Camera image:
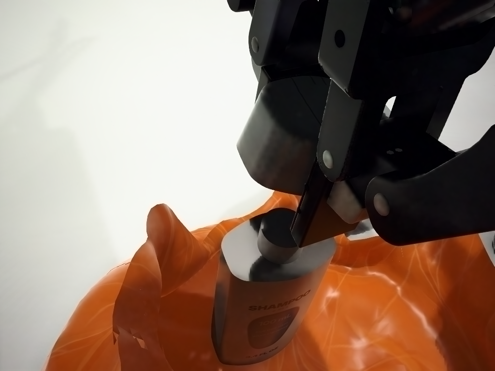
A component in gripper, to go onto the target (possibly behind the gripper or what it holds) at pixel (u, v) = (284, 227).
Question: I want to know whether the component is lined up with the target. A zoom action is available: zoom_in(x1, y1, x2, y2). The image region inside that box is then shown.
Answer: zoom_in(230, 30, 470, 270)
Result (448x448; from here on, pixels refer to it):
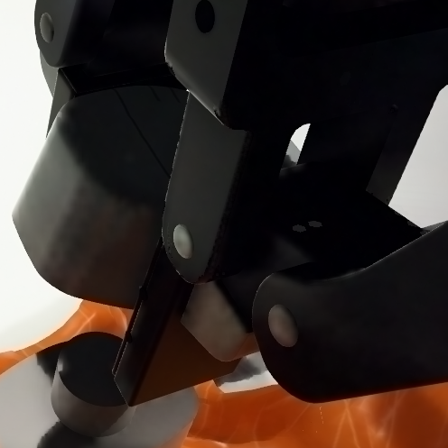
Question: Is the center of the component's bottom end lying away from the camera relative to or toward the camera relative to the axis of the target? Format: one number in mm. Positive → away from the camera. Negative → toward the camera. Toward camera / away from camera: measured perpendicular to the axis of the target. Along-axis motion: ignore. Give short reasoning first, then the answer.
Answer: Lower end at x=139, y=241, target at x=102, y=367
Gap along the axis ≈ 34.0 mm
Pushed straight on, it lands at x=104, y=358
Its miss has a component of 9.8 px away from the camera
Scale that way ≈ 4.03 px/mm
Offset = 9.8 / 4.03 = 2.4 mm
Final answer: 2.4
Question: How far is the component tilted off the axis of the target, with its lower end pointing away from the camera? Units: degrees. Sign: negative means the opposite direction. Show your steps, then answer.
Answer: If it were straight, the component would be seen about 46° from end-on
It's seen about 54° from end-on
Its top leans 54 - 46 = 8° away from the camera, so its lower end points toward the camera
Final answer: -8
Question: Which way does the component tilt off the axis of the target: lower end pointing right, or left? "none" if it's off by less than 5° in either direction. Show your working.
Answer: Lower end at x=139, y=241
10 mm back along its center line: x=166, y=199
If it were straight, that would be at x=151, y=198
The difference has a component of 14.4 px right
At about 6.31 px/mm, that's 14.4 / 6.31 = 2.3 mm
Its top leans asin(2.3 / 10) = 13° that way, so its lower end points left
Final answer: Left
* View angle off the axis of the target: 36°
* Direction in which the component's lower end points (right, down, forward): [-0.35, 0.64, 0.68]
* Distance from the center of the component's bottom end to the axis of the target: 2.4 mm
